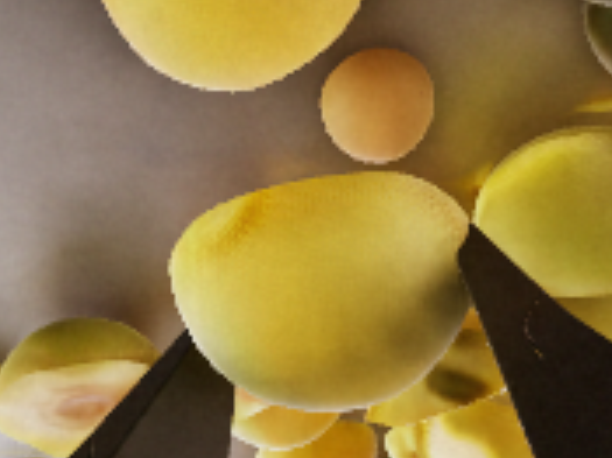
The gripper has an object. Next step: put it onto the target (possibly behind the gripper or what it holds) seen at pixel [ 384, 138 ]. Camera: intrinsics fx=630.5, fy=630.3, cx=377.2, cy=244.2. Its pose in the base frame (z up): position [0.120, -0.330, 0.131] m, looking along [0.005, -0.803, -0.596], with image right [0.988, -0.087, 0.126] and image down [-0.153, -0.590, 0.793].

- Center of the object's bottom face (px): (325, 264)
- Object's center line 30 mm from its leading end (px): (339, 393)
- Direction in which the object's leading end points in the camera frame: [-0.14, -0.79, 0.60]
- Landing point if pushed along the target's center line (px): (314, 144)
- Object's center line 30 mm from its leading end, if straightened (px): (337, 393)
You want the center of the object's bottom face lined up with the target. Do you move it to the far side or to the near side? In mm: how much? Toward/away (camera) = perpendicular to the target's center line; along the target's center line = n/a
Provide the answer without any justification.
Far side, 1 mm
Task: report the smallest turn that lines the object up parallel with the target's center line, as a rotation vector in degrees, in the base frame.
[0, -1, 0]
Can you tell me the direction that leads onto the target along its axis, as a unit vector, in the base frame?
[0.00, 0.00, -1.00]
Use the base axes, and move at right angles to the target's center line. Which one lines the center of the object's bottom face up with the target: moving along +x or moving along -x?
+x
